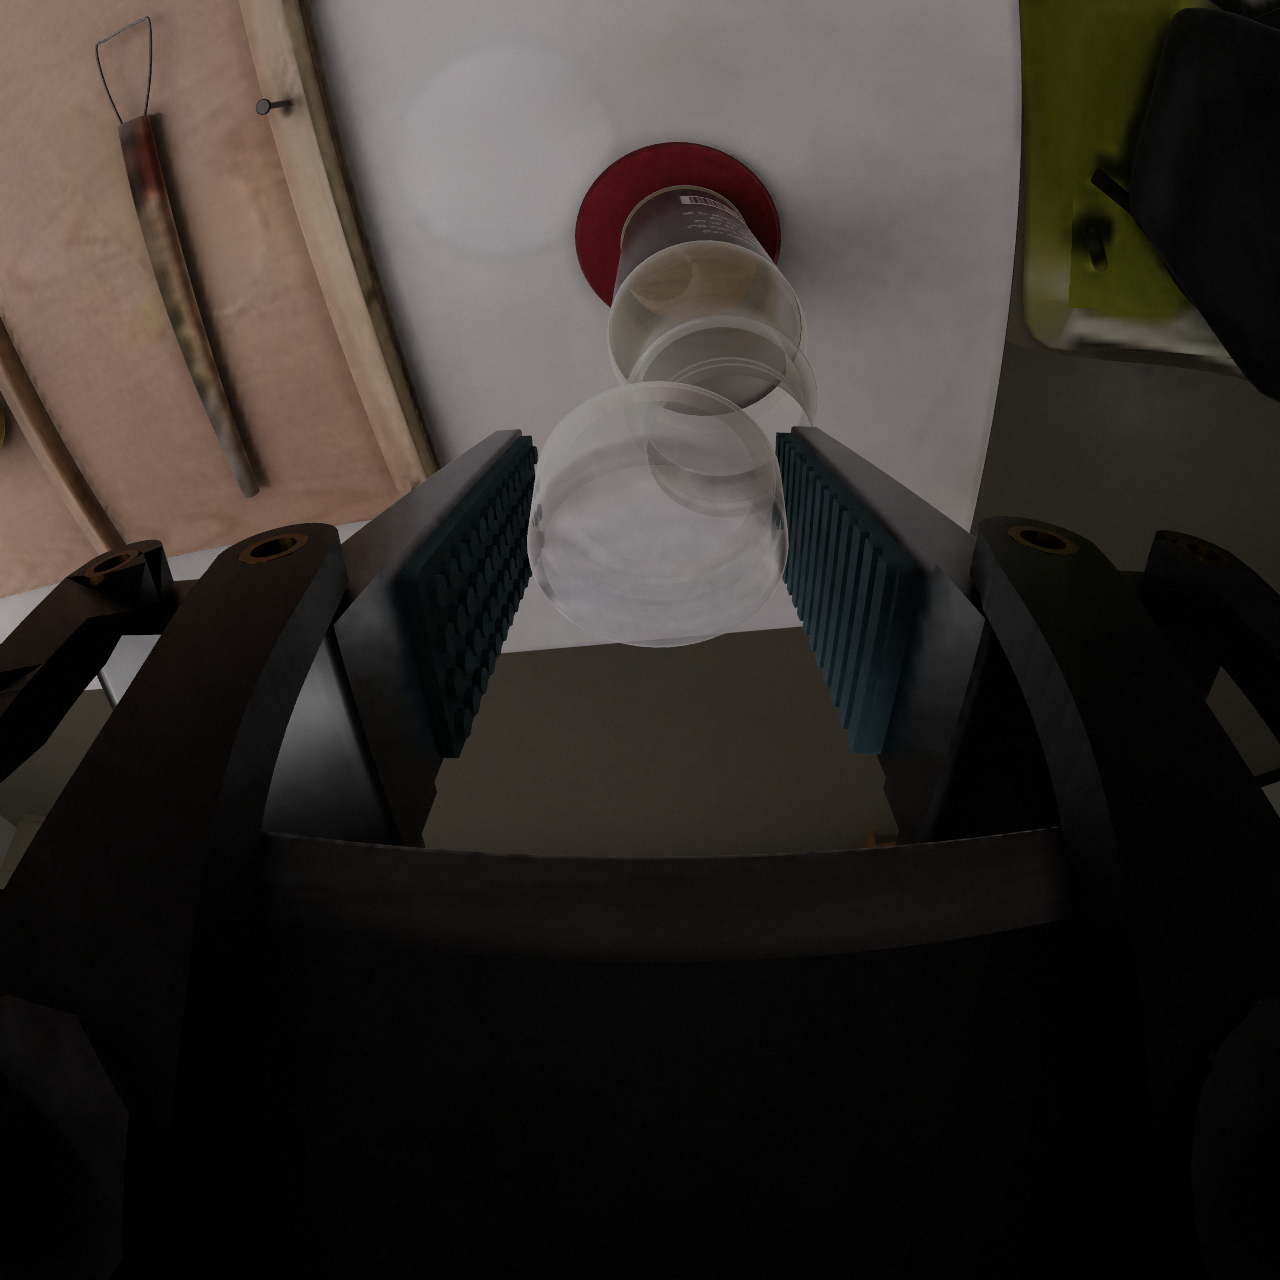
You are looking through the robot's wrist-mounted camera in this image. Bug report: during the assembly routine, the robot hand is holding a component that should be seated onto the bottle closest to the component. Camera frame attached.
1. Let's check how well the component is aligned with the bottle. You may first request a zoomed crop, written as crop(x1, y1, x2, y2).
crop(400, 170, 1000, 770)
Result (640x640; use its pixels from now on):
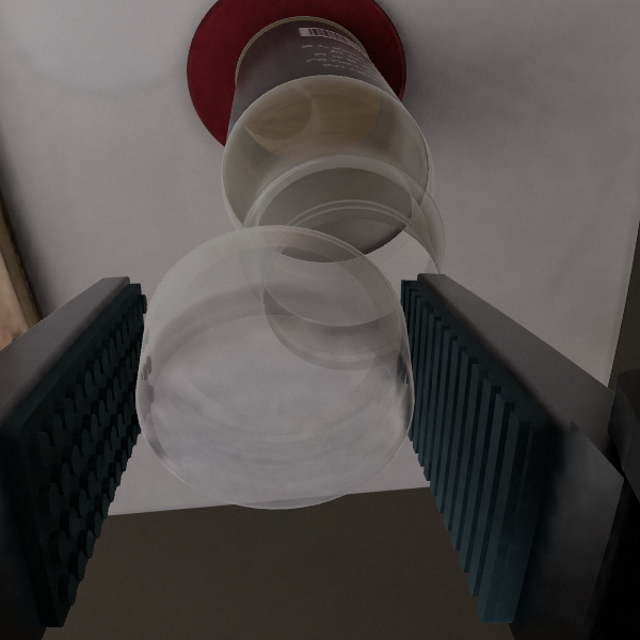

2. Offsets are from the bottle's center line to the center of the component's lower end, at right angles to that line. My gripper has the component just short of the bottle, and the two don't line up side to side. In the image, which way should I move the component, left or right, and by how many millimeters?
Right, 13.9 mm

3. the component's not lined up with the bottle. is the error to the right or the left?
to the left

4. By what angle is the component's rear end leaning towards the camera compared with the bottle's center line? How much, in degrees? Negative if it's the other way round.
0

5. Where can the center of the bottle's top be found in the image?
[351, 291]

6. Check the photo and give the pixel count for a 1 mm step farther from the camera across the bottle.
4.7

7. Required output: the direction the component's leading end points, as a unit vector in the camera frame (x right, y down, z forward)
[0.03, -0.74, 0.67]

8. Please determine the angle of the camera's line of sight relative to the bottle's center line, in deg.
31°

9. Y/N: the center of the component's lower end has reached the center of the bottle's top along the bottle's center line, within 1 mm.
no

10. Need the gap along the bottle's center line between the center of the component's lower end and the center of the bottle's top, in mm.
16.2 mm

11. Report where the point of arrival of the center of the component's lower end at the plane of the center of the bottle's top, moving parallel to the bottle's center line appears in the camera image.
[274, 290]

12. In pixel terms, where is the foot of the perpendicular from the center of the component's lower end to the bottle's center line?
[361, 340]

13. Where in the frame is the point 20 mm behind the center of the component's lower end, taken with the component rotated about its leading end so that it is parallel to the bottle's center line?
[276, 419]
